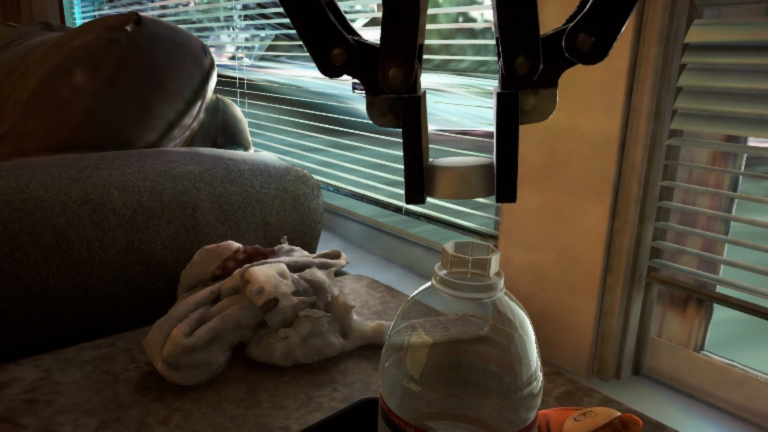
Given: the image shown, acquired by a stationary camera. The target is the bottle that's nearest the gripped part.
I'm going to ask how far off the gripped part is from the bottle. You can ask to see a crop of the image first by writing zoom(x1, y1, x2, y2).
zoom(370, 130, 530, 290)
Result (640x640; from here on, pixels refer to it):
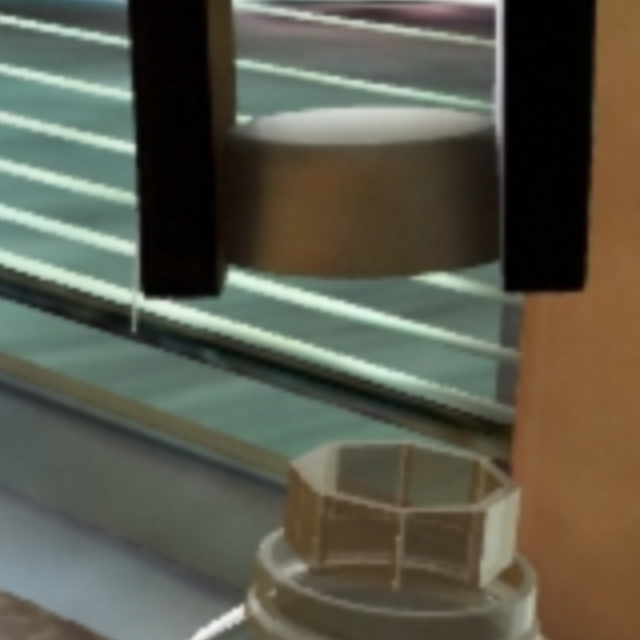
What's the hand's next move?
Swing the gripped part's top 5° right, pivoting on its bottom. Shift the gripped part 5.3 mm right and 7.7 mm away from the camera. Then slide it straight on.
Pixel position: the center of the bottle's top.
[404, 474]
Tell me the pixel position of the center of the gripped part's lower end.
[365, 247]
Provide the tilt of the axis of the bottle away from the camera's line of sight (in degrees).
71°
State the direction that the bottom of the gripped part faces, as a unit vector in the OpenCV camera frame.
[0.05, 0.97, 0.23]
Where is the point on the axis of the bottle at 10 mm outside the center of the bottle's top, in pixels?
[413, 373]
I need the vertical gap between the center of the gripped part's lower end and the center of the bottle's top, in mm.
23.4 mm
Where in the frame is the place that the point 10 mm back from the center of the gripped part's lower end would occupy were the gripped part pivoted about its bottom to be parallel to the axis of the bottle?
[374, 136]
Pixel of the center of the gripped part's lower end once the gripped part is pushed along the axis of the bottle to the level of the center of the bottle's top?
[344, 496]
